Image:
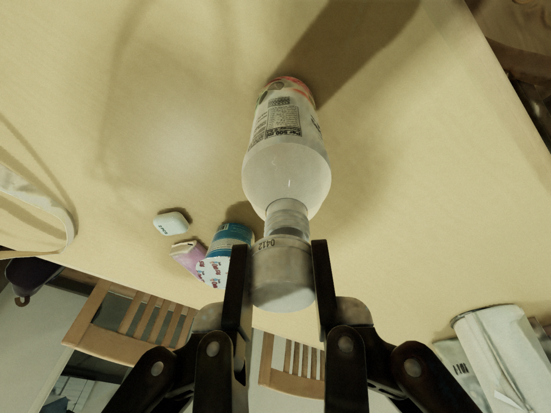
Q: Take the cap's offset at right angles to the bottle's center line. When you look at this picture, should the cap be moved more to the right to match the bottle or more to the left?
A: right
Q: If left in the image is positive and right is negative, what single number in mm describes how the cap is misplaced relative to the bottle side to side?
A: +2.8 mm
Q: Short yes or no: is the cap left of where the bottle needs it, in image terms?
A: Yes
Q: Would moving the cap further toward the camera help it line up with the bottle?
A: No
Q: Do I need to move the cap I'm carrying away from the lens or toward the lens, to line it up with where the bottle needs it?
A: I need to move it away from the lens.
